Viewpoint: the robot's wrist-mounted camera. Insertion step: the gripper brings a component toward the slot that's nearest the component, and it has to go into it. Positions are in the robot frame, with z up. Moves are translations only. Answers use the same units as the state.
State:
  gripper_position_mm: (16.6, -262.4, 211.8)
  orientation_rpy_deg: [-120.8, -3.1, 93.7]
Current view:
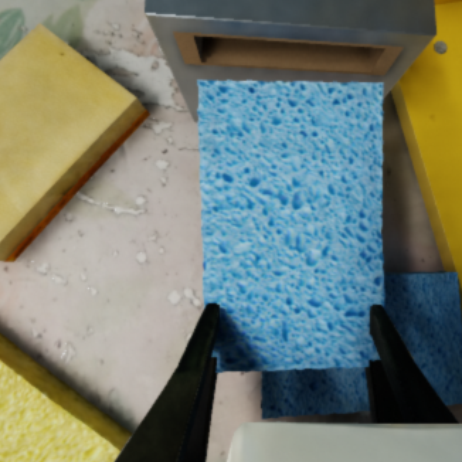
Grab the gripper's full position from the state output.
(16.6, -262.4, 211.8)
